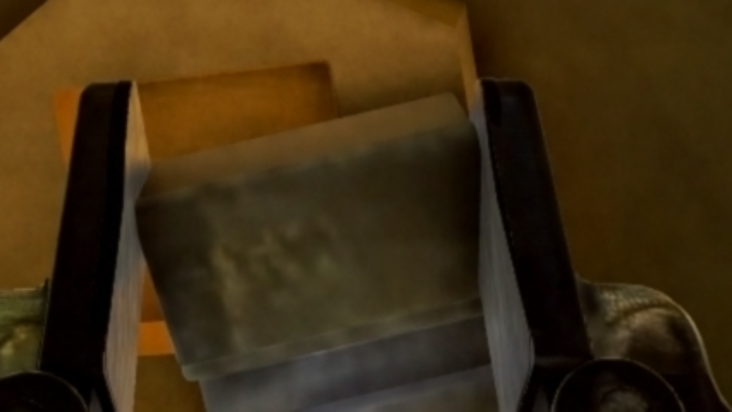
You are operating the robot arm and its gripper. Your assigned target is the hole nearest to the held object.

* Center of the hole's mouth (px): (210, 214)
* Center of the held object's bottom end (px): (335, 271)
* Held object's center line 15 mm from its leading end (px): (340, 317)
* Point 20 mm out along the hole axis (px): (166, 268)
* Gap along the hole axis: 10.4 mm
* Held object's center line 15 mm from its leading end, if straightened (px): (313, 320)
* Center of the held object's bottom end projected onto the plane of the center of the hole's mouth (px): (348, 241)
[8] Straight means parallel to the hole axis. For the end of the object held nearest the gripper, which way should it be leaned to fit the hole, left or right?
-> left
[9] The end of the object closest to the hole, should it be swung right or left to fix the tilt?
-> It should be swung right.
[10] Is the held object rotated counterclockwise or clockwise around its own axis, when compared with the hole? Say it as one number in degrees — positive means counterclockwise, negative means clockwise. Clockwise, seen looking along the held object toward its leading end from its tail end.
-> 4.0
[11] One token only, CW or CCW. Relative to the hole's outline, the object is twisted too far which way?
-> CCW
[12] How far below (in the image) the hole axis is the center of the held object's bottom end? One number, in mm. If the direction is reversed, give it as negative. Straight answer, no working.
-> 2.5
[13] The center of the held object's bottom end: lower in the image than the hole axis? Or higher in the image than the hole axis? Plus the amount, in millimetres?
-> Lower, 2.5 mm
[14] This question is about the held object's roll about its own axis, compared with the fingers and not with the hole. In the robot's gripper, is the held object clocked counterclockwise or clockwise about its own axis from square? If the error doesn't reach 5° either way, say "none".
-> Counterclockwise
